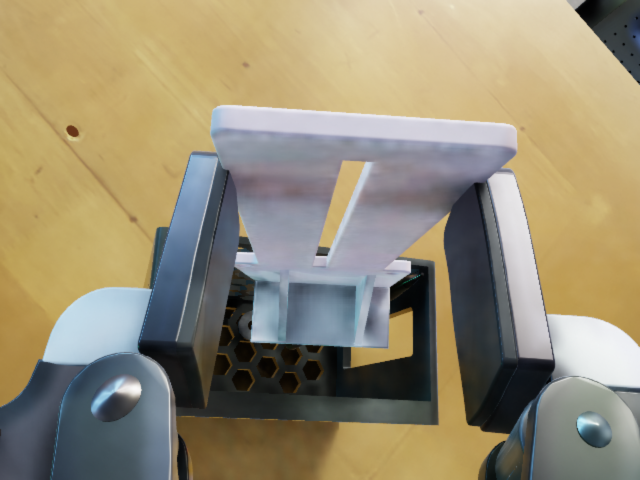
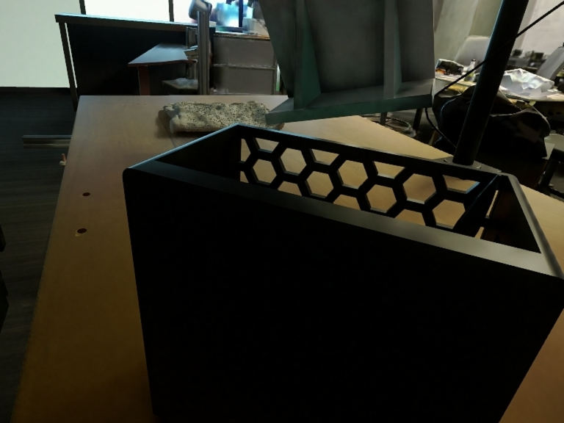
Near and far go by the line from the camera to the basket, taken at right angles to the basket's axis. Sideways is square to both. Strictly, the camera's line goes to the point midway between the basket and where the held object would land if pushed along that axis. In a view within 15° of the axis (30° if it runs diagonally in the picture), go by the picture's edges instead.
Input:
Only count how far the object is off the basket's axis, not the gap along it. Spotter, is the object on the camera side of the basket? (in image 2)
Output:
No
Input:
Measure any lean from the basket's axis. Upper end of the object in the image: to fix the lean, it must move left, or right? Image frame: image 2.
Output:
right
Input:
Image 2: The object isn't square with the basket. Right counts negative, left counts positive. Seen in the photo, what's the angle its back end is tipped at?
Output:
16°
